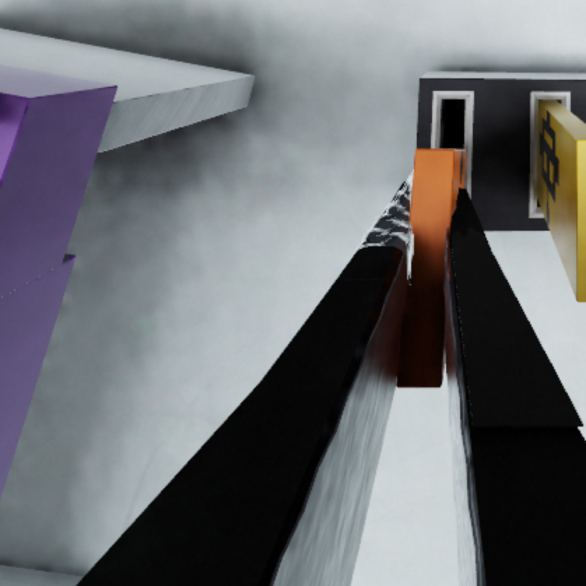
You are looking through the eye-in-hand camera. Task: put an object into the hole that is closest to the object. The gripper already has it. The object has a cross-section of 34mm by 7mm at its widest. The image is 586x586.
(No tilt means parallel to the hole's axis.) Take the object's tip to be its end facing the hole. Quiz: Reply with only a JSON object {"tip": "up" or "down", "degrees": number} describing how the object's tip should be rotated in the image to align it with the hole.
{"tip": "up", "degrees": 12}

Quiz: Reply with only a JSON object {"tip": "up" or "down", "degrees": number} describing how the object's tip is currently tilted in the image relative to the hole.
{"tip": "down", "degrees": 12}

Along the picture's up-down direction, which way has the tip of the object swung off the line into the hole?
Downward

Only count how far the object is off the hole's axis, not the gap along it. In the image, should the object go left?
Yes

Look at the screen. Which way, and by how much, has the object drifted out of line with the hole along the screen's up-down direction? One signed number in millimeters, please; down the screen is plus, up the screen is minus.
+14.8 mm
